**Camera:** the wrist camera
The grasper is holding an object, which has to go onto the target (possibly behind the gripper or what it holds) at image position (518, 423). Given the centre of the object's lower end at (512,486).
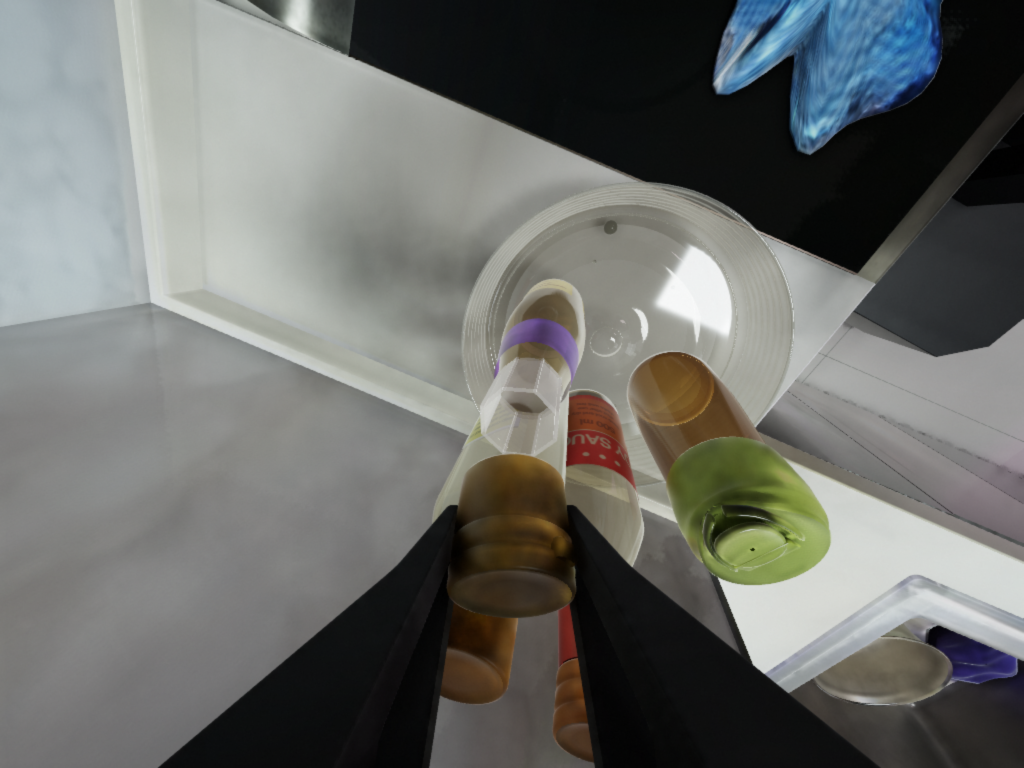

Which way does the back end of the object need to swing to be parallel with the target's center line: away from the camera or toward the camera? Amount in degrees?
12° toward
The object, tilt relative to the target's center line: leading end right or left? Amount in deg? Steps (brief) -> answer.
Leading end at (512,486)
30 mm back along its center line: (511,583)
If it were straight, that would be at (492,566)
The difference has a component of 23.3 px right
At about 3.9 px/mm, that's 23.3 / 3.9 = 6.0 mm
Its back end leans asin(6.0 / 30) = 12° that way, so its leading end points left
So: 12° left
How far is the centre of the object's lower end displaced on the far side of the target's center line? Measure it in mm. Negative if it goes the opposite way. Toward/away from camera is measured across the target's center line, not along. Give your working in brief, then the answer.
Leading end at (512,486), target at (518,423)
Gap along the axis ≈ 10.2 mm
Pushed straight on, it lands at (517,467)
Its miss has a component of 42.0 px away from the camera
Scale that way ≈ 2.37 px/mm
Offset = 42.0 / 2.37 = 17.7 mm
So: +17.7
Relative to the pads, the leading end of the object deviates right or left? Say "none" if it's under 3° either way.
none
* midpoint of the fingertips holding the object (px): (511,520)
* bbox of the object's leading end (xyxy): [462, 452, 564, 514]
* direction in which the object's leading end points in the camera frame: [0.01, -0.61, 0.79]
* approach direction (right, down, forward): [0.17, -0.40, 0.90]
